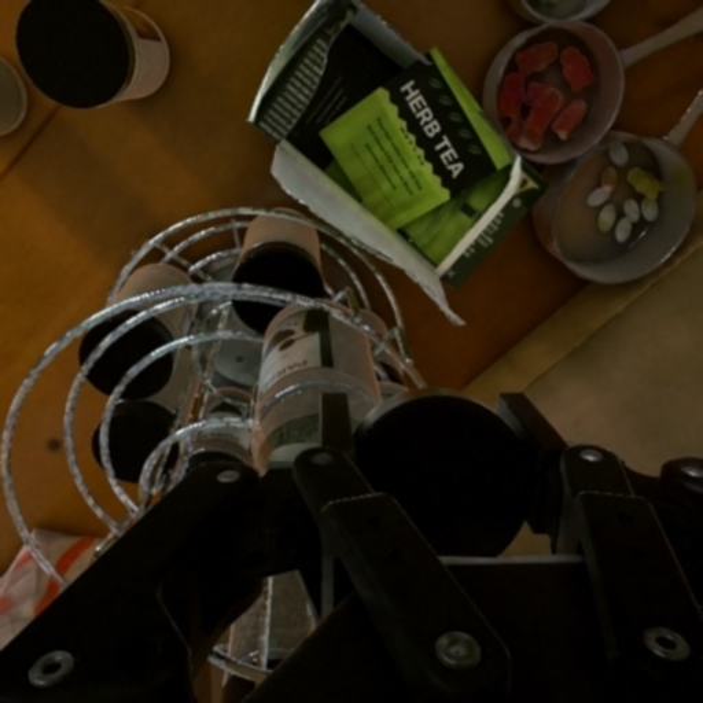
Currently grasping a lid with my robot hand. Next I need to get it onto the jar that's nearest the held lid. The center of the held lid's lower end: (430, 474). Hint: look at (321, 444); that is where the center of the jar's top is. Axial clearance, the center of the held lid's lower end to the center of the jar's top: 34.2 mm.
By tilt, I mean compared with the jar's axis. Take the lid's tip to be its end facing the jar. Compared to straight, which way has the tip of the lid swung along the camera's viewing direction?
Away from the camera
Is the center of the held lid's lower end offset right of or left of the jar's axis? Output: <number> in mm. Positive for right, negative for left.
28.5
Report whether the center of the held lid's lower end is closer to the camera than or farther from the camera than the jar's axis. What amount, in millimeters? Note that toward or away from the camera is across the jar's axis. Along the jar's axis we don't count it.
8.2 mm closer
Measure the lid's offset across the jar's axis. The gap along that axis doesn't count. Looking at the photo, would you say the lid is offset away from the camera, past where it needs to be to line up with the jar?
No
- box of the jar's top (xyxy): [250, 382, 391, 501]
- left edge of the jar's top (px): (251, 456)
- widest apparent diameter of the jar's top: 142 px
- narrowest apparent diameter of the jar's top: 118 px
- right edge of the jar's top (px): (391, 432)
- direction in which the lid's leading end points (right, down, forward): [-0.04, -0.10, 0.99]
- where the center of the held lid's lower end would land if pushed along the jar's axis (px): (409, 406)
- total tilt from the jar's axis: 19°
